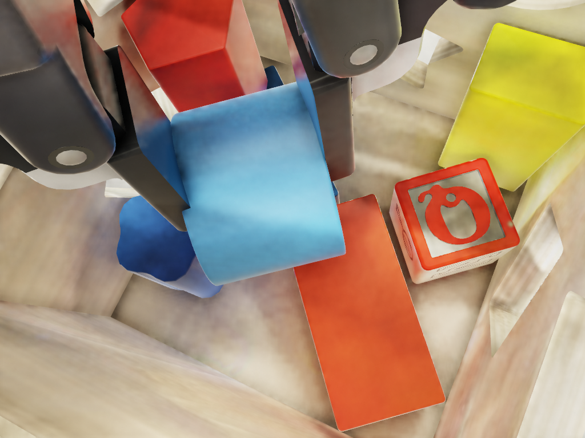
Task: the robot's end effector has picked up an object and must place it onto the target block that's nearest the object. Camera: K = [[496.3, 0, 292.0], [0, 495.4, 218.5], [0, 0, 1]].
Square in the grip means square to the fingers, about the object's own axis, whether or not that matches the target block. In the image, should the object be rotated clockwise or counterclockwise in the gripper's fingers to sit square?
counterclockwise

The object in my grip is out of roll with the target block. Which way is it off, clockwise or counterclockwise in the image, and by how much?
Clockwise, by 2.6°.

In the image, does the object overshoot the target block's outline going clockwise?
Yes.

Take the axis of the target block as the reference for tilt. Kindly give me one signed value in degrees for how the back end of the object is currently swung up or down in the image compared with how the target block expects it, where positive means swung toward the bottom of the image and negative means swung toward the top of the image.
+3.3°

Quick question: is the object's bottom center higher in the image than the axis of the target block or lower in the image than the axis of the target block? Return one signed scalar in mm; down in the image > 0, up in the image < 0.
-24.9

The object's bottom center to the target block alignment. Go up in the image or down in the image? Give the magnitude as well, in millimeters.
down, 24.9 mm
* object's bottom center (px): (260, 183)
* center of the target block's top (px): (357, 305)
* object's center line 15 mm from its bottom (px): (248, 162)

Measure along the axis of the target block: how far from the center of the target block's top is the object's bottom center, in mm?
Can't tell exactly when looking along the axis: about 28 to 44 mm. A look from the side would help.
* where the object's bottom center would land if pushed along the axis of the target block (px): (282, 223)
